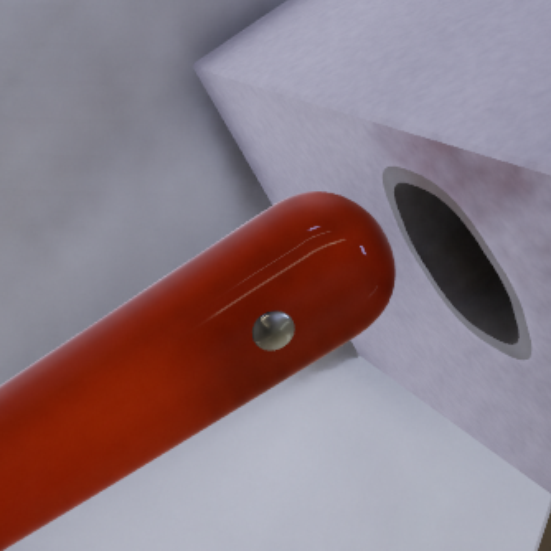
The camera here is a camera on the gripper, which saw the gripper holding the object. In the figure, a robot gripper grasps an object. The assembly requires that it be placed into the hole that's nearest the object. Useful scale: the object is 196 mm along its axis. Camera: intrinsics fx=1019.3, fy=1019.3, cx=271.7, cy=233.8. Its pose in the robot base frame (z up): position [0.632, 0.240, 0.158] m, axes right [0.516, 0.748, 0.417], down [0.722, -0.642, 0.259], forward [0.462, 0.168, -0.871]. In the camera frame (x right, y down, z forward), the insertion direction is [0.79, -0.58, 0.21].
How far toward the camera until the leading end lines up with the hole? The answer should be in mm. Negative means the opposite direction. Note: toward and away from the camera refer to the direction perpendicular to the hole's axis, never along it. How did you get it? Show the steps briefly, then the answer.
Leading end at (381, 228), hole at (455, 264)
Gap along the axis ≈ 5.3 mm
Pushed straight in, it lands at (417, 202)
Its miss has a component of 8.1 px toward the camera
Scale that way ≈ 2.82 px/mm
Offset = 8.1 / 2.82 = 2.9 mm
So: -2.9
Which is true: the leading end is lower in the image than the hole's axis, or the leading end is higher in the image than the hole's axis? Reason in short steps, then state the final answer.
Leading end at (381, 228), hole at (455, 264)
Gap along the axis ≈ 5.3 mm
Pushed straight in, it lands at (417, 202)
Its miss has a component of 72.3 px up in the image
Scale that way ≈ 8.53 px/mm
Offset = 72.3 / 8.53 = 8.5 mm
So: Higher
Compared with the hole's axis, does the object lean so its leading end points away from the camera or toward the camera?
Toward
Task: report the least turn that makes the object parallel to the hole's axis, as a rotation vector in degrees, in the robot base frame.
[-12, 1, -1]
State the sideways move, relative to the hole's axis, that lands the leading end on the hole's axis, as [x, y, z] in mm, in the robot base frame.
[8.6, -0.7, 2.2]
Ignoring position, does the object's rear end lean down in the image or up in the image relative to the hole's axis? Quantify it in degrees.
5° up
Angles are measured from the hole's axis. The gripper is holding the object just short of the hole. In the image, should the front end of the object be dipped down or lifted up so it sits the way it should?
up
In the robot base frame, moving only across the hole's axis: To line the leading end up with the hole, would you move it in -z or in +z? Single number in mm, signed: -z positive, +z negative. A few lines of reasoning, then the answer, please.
Move down in the image ≈ 8.5 mm, along [0.84, -0.07, 0.54]
Move away from the camera ≈ 2.9 mm, along [0.54, -0.05, -0.84]
z: 8.5 × 0.54 + 2.9 × -0.84 = 2.2 mm
So: -2.2
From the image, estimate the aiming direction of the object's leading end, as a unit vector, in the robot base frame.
[0.06, 0.98, 0.21]
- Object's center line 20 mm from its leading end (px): (235, 320)
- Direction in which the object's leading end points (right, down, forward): [0.85, -0.53, 0.01]
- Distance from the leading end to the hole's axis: 8.9 mm
